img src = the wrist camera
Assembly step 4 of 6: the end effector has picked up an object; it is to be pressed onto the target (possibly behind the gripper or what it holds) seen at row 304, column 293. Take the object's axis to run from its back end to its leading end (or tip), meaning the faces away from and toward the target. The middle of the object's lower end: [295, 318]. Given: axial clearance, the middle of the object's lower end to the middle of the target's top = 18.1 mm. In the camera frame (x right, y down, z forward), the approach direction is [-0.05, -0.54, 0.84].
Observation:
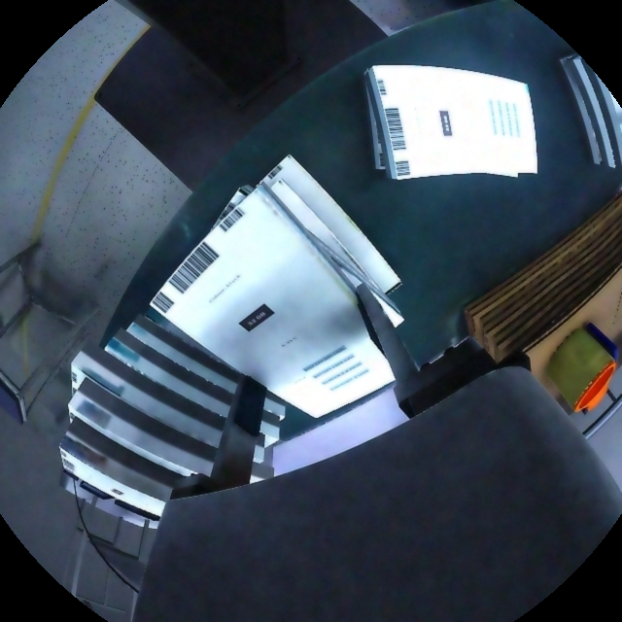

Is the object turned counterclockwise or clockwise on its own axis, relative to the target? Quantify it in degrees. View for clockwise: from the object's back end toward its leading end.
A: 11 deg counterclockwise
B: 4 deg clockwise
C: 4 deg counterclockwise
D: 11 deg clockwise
D

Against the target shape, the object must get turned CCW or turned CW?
CCW

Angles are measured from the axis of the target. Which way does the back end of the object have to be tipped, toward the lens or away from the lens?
Toward the lens

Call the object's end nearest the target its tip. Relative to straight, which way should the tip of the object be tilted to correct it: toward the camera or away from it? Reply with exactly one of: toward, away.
away

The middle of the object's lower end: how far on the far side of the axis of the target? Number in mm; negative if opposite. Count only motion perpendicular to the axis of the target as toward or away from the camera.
-0.1
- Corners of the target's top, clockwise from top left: [239, 186], [405, 319], [330, 382], [175, 289]
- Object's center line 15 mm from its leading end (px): [295, 334]
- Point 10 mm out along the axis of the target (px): [293, 312]
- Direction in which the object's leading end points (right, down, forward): [-0.06, -0.59, 0.80]
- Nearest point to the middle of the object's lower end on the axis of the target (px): [293, 319]
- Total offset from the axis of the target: 0.9 mm
